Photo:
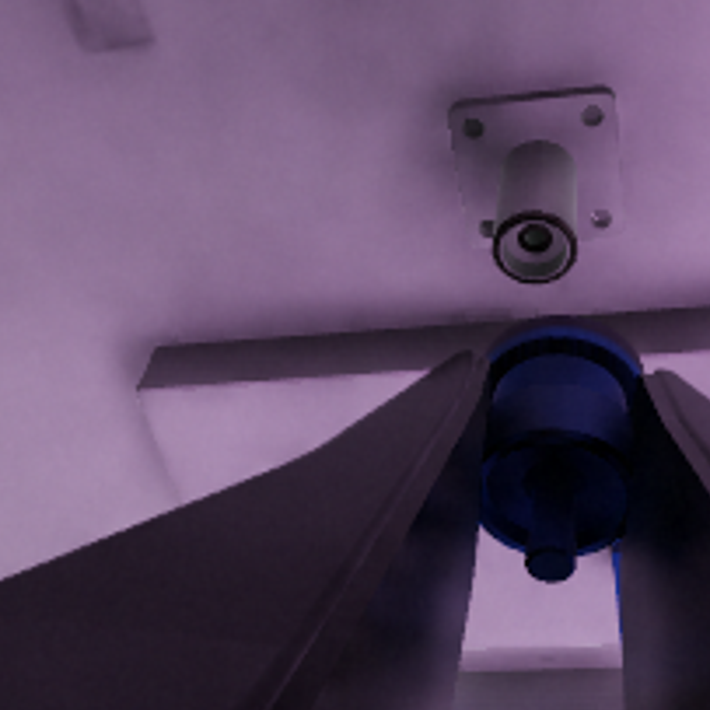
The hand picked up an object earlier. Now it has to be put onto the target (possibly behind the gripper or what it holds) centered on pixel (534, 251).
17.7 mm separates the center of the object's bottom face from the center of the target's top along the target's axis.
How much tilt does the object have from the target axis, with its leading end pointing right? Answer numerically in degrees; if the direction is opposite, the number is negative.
1
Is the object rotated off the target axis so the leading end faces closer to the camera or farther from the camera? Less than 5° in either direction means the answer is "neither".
neither
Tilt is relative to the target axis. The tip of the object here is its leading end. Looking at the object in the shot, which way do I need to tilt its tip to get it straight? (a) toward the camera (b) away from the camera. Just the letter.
a
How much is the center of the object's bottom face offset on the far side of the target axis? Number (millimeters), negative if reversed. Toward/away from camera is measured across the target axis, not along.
1.7
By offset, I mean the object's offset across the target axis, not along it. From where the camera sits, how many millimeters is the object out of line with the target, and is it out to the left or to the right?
2.8 mm, to the right
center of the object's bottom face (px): [560, 380]
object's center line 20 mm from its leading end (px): [551, 546]
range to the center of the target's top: 11.7 cm
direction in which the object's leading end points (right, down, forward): [0.10, -0.59, 0.80]
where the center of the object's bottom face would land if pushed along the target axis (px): [562, 266]
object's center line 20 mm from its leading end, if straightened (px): [556, 552]
